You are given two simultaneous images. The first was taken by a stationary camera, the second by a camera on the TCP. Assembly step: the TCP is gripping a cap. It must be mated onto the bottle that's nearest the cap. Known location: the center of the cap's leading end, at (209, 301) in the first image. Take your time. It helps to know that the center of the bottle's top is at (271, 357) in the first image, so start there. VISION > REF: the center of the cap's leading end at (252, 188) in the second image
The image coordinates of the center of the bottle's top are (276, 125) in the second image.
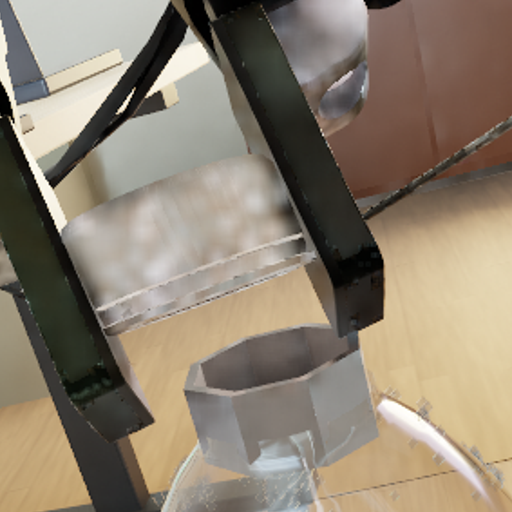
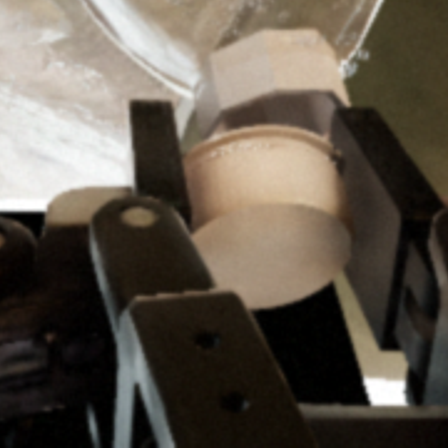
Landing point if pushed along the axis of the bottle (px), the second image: (239, 134)
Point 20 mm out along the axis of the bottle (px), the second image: (304, 239)
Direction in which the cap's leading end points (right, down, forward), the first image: [0.35, 0.92, 0.17]
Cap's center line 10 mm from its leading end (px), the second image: (263, 238)
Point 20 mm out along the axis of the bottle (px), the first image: (231, 205)
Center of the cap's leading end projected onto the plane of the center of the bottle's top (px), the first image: (230, 374)
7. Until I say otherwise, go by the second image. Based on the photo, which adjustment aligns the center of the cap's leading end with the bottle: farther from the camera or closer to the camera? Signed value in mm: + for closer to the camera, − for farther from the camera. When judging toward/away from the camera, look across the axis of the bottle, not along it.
0.2
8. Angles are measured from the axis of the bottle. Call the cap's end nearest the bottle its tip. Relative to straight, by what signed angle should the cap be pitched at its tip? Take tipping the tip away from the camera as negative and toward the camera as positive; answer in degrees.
+16°
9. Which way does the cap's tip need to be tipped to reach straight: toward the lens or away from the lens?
Toward the lens, by 16°.
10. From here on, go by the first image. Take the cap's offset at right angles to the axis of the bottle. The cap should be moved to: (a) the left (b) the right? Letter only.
b
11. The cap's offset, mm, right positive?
-5.7 mm
